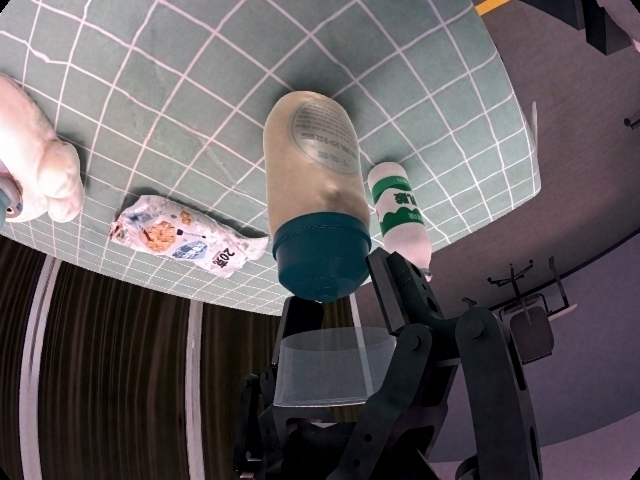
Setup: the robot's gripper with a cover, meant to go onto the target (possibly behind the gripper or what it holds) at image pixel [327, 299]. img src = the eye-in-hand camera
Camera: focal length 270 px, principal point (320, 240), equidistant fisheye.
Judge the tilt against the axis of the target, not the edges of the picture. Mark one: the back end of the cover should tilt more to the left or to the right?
right
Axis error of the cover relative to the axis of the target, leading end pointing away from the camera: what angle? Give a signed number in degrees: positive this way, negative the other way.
+2
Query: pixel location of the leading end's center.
(337, 341)
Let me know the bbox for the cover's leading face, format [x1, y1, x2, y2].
[280, 326, 394, 351]
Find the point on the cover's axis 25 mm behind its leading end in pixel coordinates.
(342, 399)
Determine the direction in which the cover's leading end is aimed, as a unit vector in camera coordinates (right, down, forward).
[-0.05, -0.84, 0.55]
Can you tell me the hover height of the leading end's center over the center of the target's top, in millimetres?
19.6 mm
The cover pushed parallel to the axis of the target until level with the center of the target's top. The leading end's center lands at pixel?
(333, 298)
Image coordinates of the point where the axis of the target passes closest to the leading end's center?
(331, 342)
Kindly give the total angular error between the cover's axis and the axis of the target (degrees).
3°
